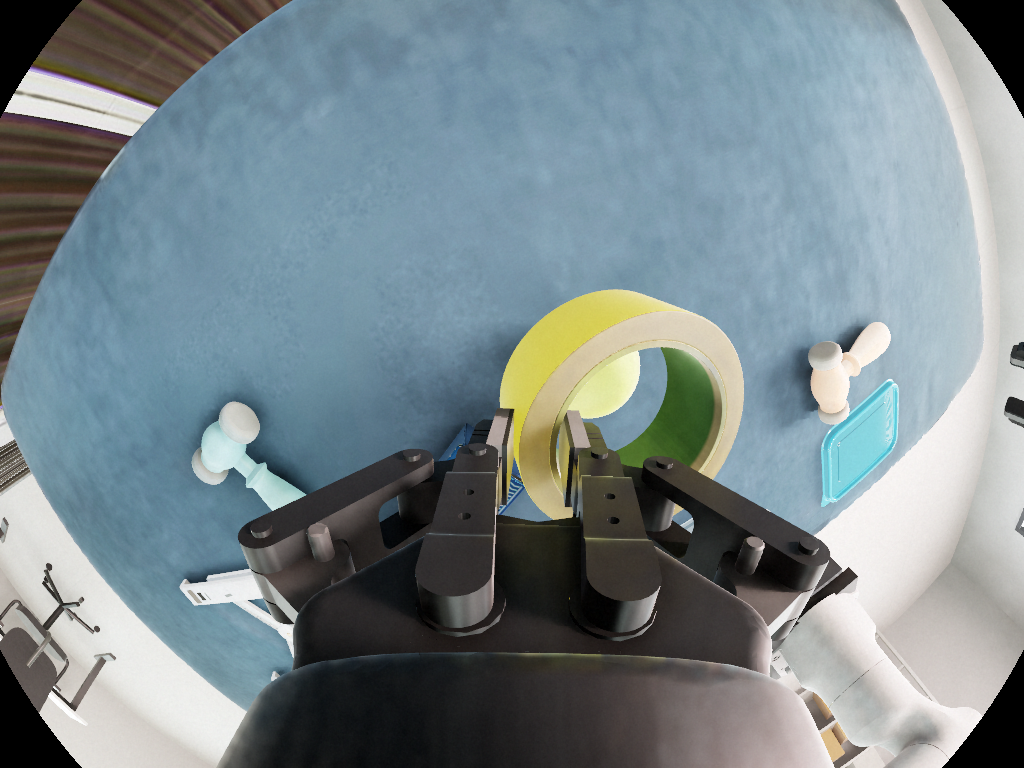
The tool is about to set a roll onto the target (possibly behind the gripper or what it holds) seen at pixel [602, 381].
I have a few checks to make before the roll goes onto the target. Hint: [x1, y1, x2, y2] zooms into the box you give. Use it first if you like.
[440, 230, 730, 520]
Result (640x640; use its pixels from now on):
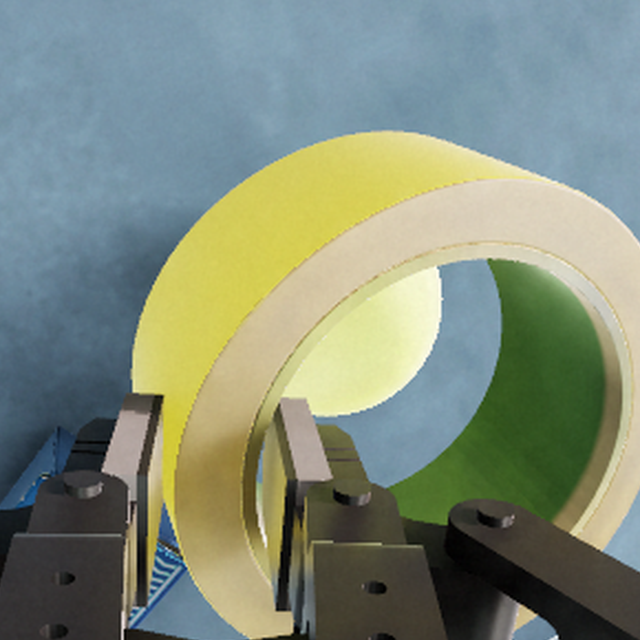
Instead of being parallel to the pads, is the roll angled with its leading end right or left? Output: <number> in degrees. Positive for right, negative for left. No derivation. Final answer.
-13
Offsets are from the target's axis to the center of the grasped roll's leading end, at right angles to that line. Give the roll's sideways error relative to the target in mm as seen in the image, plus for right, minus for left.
-5.3 mm
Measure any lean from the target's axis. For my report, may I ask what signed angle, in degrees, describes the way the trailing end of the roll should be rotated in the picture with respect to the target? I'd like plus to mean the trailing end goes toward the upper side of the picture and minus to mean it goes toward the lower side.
+4°
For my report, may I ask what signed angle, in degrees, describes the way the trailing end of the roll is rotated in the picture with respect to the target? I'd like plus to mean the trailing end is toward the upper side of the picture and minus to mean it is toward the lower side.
-4°
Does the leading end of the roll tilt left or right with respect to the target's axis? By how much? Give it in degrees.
Left, 5°
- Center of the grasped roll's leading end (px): (359, 355)
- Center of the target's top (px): (359, 334)
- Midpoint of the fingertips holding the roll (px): (214, 462)
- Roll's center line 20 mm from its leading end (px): (393, 391)
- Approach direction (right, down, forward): [-0.08, -0.30, 0.95]
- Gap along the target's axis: 17.1 mm
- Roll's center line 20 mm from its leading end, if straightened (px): (386, 386)
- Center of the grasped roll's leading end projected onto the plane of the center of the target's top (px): (339, 333)
